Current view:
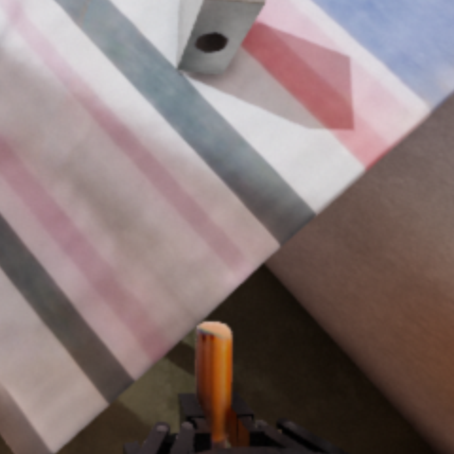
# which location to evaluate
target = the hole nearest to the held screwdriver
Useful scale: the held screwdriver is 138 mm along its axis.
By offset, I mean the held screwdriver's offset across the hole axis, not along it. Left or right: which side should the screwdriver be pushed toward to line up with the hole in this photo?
left
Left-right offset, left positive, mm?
-3.5 mm
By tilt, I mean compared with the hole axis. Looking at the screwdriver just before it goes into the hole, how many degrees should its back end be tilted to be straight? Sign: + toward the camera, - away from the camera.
+15°
